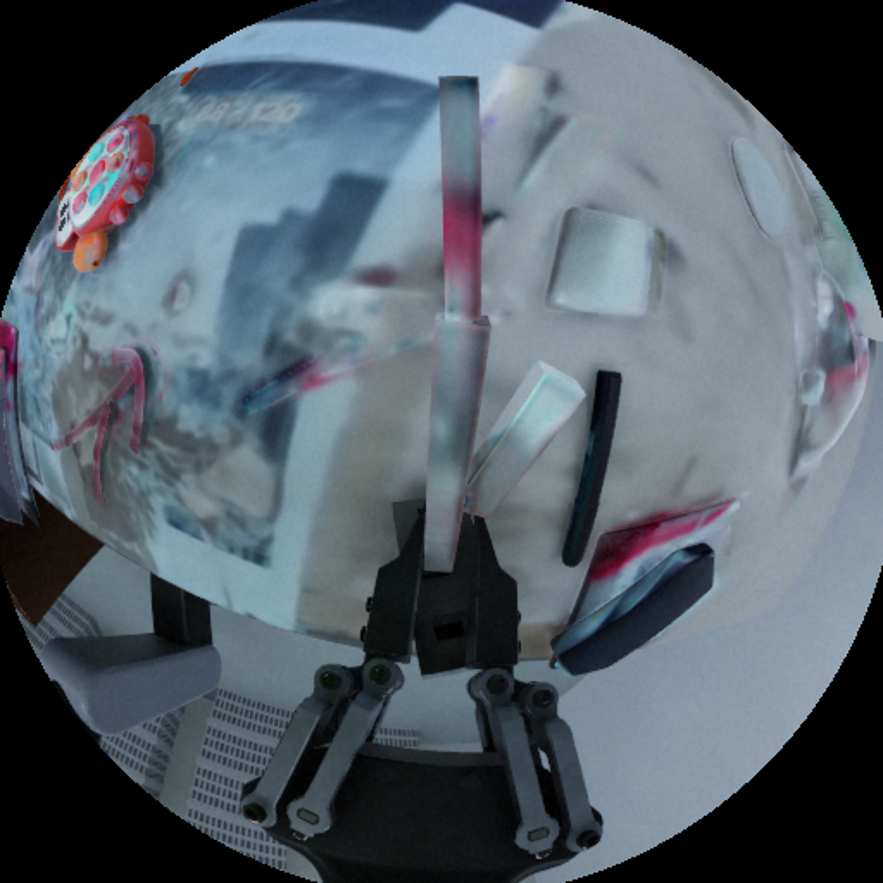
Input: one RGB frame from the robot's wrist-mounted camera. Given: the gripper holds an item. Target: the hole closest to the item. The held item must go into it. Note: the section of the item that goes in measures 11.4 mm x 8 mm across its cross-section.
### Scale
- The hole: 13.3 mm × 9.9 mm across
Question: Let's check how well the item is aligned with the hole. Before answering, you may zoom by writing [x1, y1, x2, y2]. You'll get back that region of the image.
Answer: [350, 480, 530, 660]
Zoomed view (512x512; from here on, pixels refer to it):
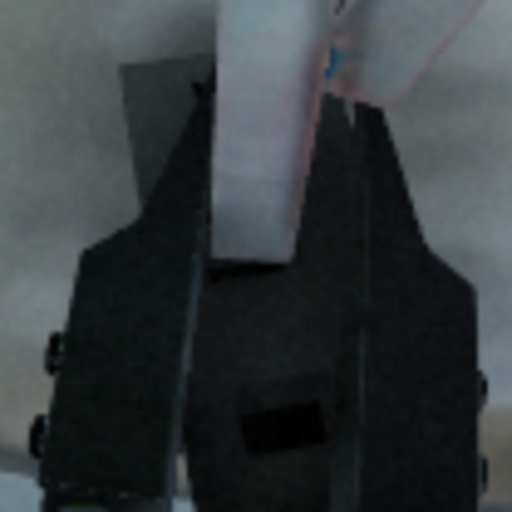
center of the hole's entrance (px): (250, 243)
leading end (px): (252, 235)
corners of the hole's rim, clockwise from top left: (197, 220), (289, 205), (305, 266), (210, 283)
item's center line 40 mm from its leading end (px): (264, 45)
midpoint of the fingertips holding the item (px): (293, 62)
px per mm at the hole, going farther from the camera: 6.4
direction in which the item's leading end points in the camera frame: [-0.04, 0.79, 0.62]
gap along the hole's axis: 2 mm
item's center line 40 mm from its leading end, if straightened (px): (263, 80)
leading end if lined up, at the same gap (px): (251, 239)
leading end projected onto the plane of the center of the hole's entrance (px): (251, 240)
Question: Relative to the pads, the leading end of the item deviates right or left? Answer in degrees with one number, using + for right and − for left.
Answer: 1
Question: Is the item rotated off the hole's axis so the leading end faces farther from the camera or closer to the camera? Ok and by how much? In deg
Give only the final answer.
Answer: closer, 7°
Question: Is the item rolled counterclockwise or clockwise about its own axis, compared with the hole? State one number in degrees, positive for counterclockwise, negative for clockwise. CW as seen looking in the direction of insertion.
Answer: -14
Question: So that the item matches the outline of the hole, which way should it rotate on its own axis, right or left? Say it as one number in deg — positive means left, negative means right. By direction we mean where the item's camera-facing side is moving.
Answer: -14
